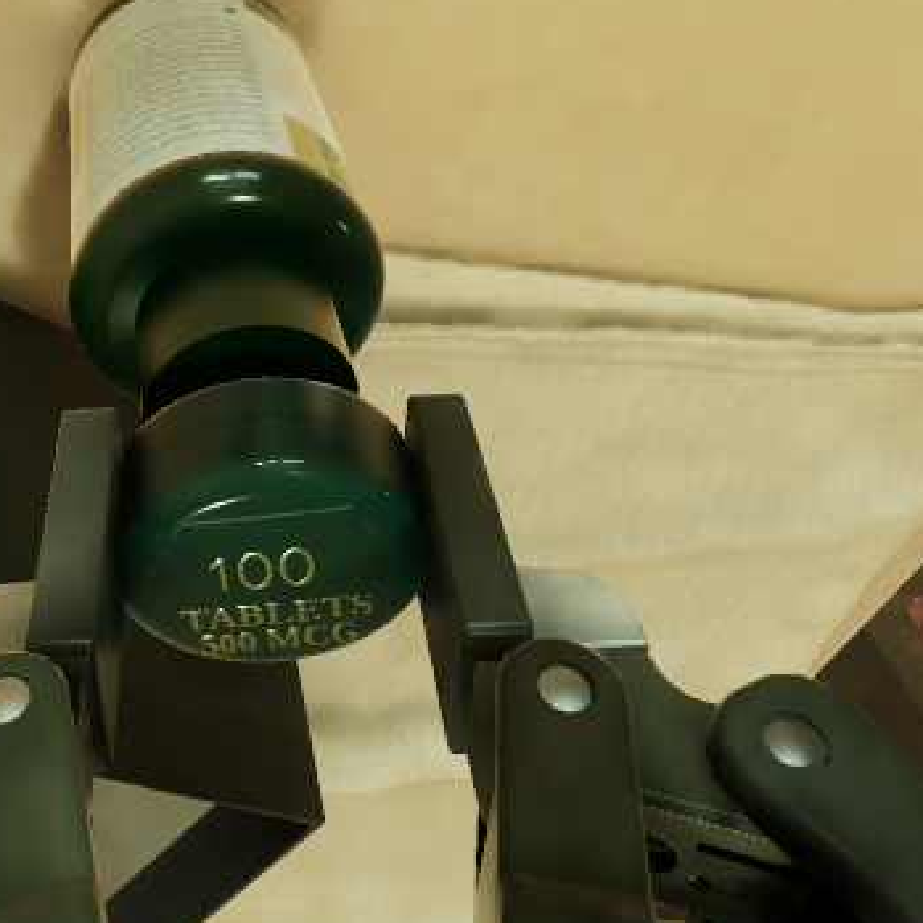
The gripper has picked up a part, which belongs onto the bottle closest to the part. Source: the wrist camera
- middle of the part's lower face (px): (263, 478)
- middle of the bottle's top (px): (251, 409)
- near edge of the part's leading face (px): (243, 375)
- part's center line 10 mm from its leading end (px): (269, 541)
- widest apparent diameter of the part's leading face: 294 px
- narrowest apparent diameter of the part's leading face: 192 px
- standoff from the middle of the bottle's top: 9.9 mm
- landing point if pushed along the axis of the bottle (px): (252, 424)

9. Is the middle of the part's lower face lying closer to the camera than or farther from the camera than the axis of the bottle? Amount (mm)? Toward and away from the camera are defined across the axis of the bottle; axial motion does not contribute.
3.0 mm farther

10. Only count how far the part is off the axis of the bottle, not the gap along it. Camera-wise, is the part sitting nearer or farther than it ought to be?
farther

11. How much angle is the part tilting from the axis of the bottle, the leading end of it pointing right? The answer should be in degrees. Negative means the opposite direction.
4
